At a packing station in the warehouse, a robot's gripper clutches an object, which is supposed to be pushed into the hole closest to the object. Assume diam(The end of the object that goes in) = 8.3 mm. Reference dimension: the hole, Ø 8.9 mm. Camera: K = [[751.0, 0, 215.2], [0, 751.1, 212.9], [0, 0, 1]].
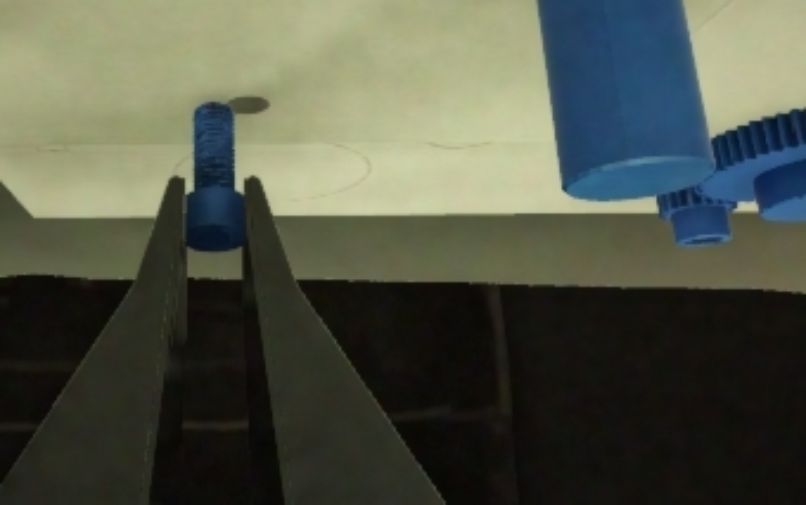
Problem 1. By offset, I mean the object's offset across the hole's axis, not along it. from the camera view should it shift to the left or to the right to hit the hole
to the right

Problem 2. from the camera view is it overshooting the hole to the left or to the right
to the left

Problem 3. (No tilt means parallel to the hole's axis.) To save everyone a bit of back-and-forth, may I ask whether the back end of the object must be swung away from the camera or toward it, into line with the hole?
Away

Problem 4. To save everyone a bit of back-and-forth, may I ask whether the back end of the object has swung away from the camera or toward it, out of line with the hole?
Toward
